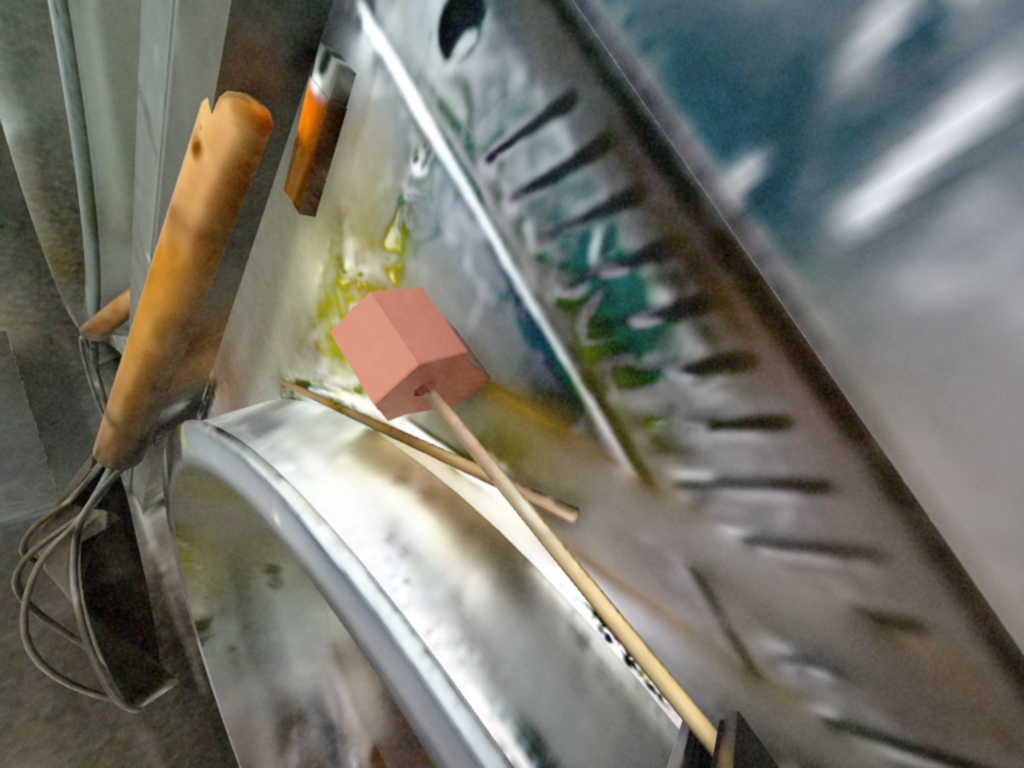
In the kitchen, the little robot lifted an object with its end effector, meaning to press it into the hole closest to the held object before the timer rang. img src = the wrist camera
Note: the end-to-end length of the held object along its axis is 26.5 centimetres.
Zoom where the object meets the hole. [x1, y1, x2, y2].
[370, 340, 500, 470]
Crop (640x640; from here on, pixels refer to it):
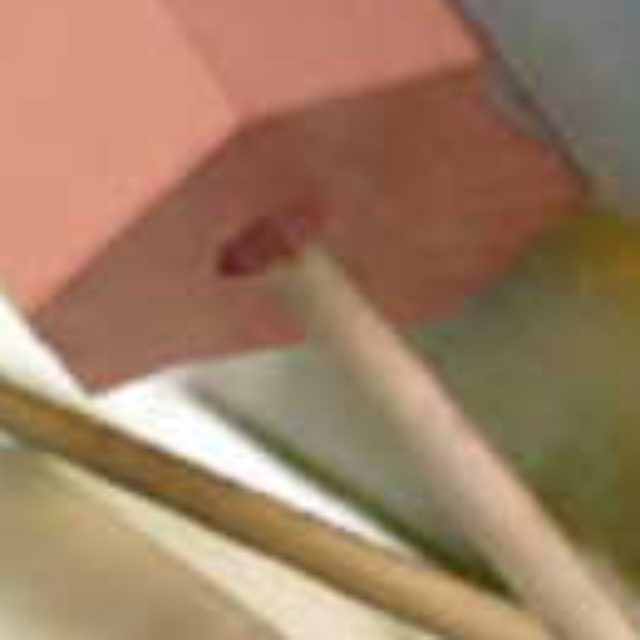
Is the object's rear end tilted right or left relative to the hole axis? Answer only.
Right
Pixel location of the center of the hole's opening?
(278, 235)
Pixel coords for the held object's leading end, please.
(291, 256)
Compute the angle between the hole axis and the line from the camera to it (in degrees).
69.1°
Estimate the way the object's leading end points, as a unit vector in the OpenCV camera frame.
[-0.65, -0.74, 0.17]
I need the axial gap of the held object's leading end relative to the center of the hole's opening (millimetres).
2 mm
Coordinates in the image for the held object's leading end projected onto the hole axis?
(290, 254)
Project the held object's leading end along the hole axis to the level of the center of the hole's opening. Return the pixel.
(278, 237)
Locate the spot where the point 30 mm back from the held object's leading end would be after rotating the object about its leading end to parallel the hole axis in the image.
(526, 614)
